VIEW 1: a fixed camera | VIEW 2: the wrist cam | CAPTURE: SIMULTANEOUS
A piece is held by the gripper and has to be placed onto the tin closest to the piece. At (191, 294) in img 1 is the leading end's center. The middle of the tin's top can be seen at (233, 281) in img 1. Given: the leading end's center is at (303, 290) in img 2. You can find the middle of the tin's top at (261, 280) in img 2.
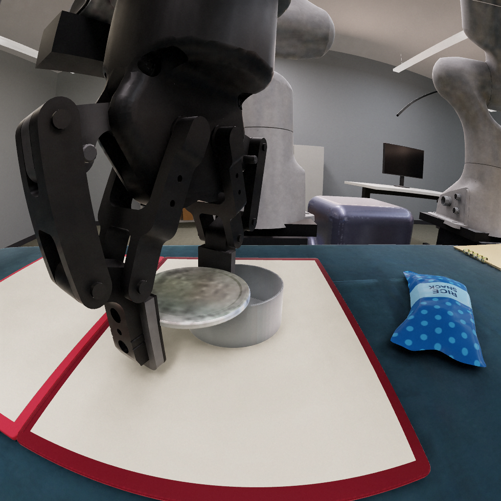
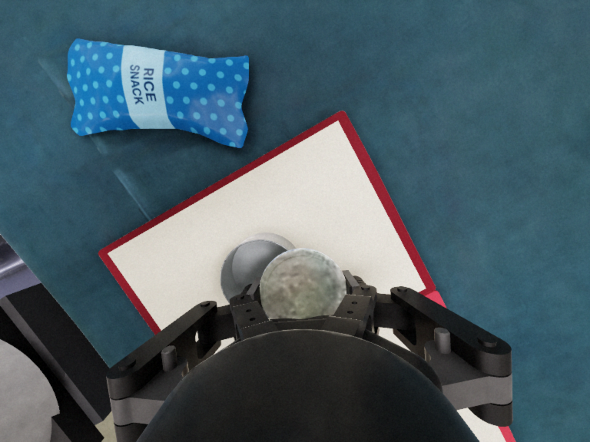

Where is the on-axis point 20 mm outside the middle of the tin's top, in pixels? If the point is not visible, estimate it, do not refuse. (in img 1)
(232, 248)
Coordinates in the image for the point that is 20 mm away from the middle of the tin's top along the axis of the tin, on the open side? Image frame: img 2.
(255, 293)
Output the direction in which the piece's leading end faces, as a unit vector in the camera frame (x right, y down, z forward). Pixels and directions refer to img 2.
[0.02, -0.11, 0.99]
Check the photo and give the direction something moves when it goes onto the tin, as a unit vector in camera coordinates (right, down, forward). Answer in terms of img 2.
[0.01, -0.14, 0.99]
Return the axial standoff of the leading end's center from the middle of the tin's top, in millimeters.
2.7 mm
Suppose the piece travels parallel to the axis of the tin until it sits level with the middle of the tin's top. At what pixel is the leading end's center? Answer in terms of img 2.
(302, 288)
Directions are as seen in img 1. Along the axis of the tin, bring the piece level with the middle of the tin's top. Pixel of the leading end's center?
(191, 299)
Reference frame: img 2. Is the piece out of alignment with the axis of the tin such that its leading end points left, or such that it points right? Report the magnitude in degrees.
Right, 0.7°
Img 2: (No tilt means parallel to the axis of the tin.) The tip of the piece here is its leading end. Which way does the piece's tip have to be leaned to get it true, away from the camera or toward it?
Toward
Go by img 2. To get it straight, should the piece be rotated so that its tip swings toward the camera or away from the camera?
Toward the camera
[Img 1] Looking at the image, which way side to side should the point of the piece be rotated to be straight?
Right
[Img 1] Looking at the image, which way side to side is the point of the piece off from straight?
Left
